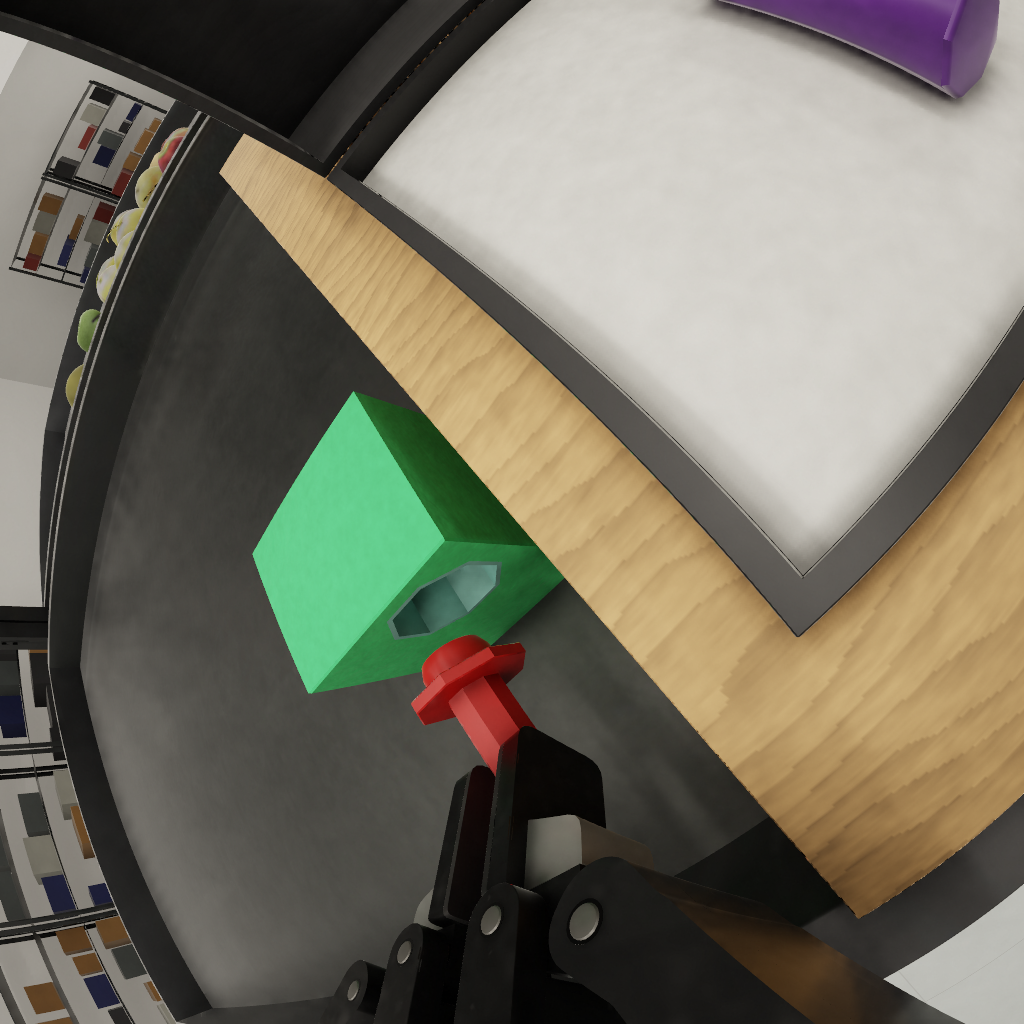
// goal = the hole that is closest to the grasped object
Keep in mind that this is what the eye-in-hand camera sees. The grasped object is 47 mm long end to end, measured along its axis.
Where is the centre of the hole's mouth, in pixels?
(446, 602)
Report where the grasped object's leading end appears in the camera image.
(450, 654)
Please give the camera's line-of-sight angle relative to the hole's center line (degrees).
69°
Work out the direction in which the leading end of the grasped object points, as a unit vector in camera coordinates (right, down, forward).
[-0.54, -0.68, 0.49]
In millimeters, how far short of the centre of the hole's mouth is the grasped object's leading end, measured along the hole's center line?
14.2 mm
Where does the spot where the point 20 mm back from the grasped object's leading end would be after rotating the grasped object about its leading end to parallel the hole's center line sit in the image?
(495, 725)
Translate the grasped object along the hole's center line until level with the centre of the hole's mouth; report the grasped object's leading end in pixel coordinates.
(422, 606)
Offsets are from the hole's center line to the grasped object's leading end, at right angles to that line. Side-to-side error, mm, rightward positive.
-5.9 mm
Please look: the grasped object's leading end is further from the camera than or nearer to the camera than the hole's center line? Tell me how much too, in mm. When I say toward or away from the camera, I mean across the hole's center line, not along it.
Nearer, 6.3 mm
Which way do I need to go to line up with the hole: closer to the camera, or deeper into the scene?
Deeper into the scene.
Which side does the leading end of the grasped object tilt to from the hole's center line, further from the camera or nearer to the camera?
Further
